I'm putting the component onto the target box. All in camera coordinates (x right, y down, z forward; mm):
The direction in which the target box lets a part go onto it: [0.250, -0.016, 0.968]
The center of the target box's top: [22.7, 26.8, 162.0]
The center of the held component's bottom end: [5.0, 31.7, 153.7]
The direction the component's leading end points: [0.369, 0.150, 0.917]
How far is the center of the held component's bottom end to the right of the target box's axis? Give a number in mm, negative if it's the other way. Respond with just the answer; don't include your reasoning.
-15
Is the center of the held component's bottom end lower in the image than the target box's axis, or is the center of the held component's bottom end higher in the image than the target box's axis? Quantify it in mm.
lower, 5 mm
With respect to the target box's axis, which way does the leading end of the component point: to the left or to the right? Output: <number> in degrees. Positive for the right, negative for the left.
7.4
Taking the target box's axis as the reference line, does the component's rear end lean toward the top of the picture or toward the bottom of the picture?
up
